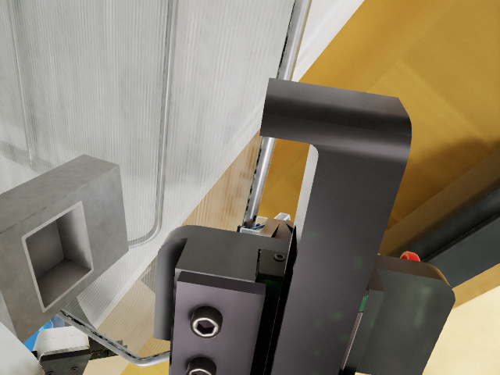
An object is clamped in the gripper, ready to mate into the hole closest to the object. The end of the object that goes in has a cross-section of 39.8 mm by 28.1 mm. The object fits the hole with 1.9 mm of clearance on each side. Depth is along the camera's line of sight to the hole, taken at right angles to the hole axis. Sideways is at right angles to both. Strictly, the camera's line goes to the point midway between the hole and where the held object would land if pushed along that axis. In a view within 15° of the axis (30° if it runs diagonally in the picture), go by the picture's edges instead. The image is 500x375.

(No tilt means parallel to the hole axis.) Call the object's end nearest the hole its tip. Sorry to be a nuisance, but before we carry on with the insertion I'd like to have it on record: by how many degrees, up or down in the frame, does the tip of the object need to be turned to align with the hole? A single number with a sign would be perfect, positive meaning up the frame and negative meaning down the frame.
+3°
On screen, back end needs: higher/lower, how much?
Lower, 3°
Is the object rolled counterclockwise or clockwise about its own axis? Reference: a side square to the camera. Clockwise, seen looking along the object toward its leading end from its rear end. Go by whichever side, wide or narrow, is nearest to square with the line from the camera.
Counterclockwise
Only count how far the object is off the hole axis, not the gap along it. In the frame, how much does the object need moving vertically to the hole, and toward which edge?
30.2 mm, toward the bottom edge
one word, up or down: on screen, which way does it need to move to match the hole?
down
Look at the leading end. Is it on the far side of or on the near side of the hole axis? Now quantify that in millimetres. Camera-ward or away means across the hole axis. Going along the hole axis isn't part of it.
2.1 mm to the far side
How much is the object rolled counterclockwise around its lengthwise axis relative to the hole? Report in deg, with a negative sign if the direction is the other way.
-21
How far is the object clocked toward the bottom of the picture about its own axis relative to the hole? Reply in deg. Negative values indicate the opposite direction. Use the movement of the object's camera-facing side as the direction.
-21
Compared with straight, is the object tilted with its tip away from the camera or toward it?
It's tilted with its tip toward the camera.
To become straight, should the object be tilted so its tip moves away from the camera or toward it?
It should be tilted so its tip moves away from the camera.
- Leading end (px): x=240, y=252
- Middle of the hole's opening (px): x=62, y=256
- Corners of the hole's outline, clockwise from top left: x=24, y=239, x=80, y=204, x=91, y=269, x=44, y=309
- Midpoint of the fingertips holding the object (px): x=278, y=258
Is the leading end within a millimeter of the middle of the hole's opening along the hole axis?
No
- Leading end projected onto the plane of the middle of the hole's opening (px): x=92, y=202
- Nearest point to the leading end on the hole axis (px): x=215, y=318
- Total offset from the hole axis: 30.3 mm
